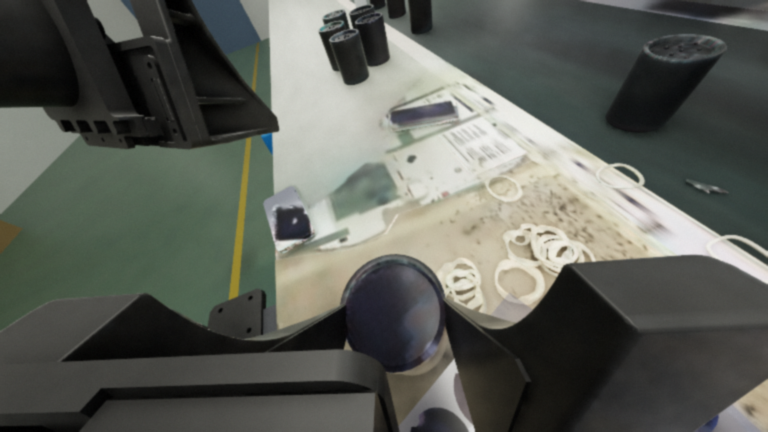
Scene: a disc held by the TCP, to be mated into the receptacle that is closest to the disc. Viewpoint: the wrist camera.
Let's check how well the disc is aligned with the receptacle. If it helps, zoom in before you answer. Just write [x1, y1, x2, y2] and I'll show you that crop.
[310, 202, 540, 432]
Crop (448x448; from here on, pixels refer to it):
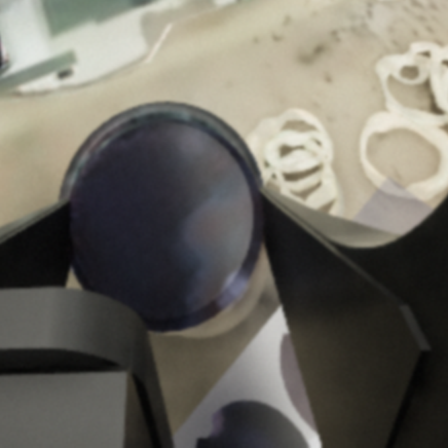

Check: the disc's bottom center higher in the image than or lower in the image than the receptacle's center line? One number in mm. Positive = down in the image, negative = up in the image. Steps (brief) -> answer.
Bottom at (167, 220), receptacle at (156, 195)
Gap along the axis ≈ 8.6 mm
Pushed straight in, it lands at (171, 227)
Its miss has a component of 32.8 px down in the image
Scale that way ≈ 3.14 px/mm
Offset = 32.8 / 3.14 = 10.4 mm
Answer: +10.4
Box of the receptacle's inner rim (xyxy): [69, 111, 250, 301]
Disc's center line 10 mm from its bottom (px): (160, 212)
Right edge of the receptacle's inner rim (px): (249, 189)
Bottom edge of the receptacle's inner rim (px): (158, 302)
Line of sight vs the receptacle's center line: 20°
